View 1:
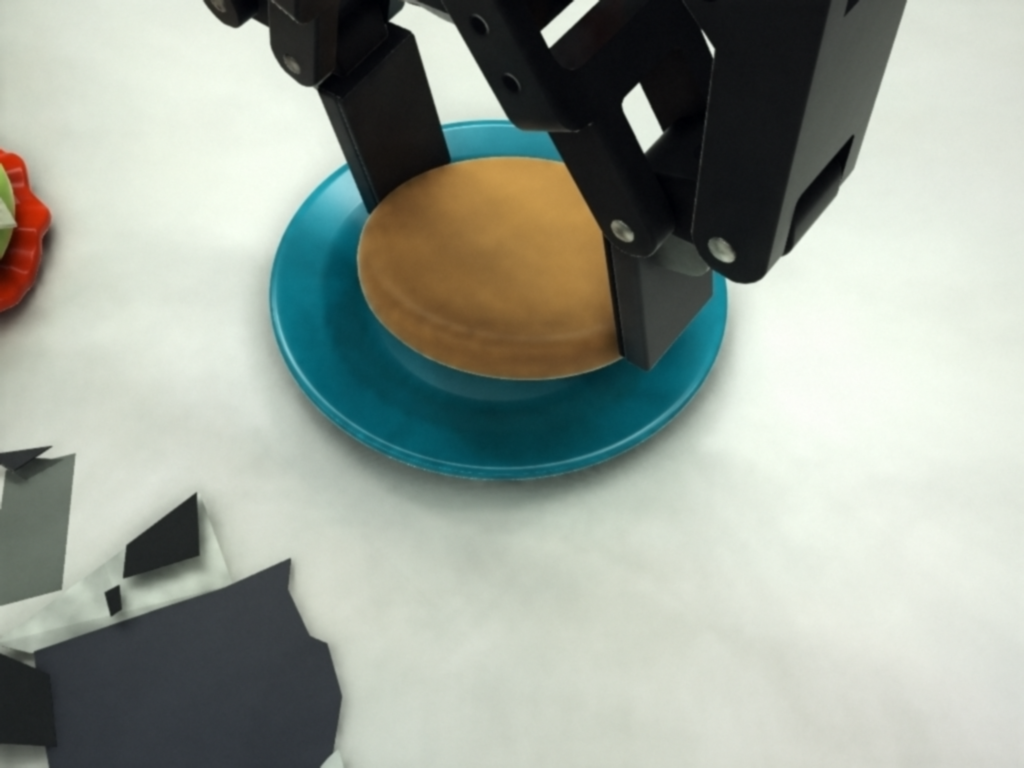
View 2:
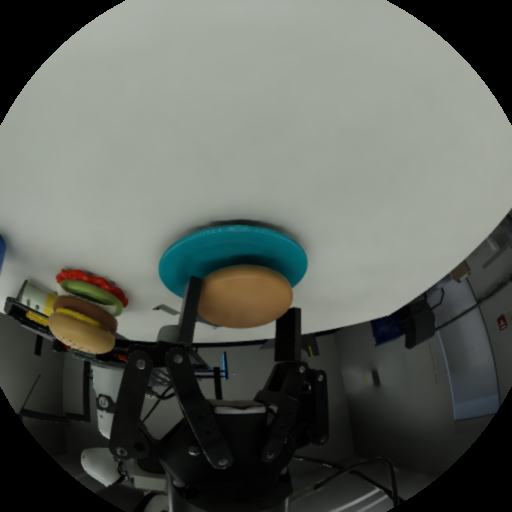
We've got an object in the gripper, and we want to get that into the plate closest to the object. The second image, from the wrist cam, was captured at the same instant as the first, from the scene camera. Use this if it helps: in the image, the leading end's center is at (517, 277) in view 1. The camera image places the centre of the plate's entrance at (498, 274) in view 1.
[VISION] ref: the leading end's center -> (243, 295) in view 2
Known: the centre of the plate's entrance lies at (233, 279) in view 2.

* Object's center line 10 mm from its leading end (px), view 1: (520, 239)
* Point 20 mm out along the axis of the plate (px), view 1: (500, 212)
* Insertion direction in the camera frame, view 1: [-0.03, 0.56, 0.83]
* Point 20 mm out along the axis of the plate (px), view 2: (235, 307)
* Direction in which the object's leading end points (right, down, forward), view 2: [-0.10, -0.68, 0.72]
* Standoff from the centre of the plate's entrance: 9 mm
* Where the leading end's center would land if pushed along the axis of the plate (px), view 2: (242, 284)
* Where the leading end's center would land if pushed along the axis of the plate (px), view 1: (516, 304)
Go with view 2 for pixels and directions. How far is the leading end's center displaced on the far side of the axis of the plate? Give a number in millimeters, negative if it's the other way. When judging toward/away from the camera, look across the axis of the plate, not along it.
7
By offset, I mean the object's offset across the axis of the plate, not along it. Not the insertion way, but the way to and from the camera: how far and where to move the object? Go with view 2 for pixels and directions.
7 mm closer to the camera
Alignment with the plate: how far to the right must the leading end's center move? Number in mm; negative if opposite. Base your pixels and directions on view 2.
-6
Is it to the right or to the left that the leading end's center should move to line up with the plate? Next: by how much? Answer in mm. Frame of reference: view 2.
Left, 6 mm
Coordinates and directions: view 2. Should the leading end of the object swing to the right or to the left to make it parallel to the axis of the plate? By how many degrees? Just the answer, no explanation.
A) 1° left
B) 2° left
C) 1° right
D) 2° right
B
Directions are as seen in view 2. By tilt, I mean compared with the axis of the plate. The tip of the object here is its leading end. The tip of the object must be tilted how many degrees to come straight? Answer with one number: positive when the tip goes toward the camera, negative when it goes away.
+11°
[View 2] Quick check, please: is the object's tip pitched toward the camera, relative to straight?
No
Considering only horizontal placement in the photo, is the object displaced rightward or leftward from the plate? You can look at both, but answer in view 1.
It's displaced rightward.
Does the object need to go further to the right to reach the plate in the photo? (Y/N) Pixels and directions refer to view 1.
N
